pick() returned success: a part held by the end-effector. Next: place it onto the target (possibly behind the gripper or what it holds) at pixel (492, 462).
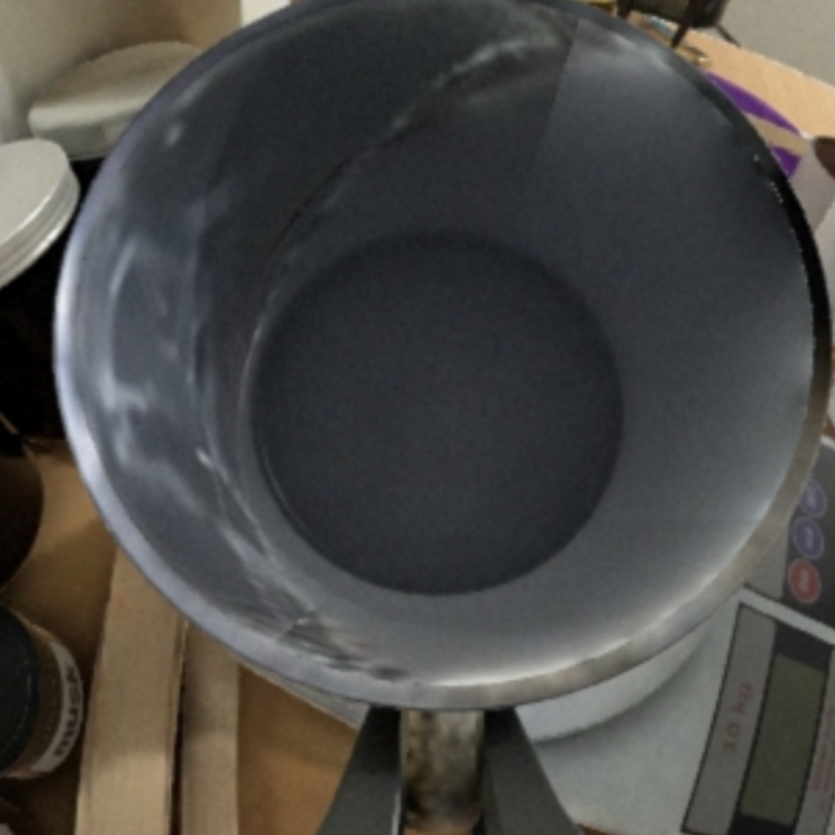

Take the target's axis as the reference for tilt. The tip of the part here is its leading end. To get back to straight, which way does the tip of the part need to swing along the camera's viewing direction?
Toward the camera

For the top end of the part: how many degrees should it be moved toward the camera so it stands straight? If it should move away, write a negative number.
-22°

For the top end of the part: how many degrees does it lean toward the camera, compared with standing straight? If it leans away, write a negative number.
+22°

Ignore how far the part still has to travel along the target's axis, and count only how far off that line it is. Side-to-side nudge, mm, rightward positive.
17 mm

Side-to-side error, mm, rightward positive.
-17 mm
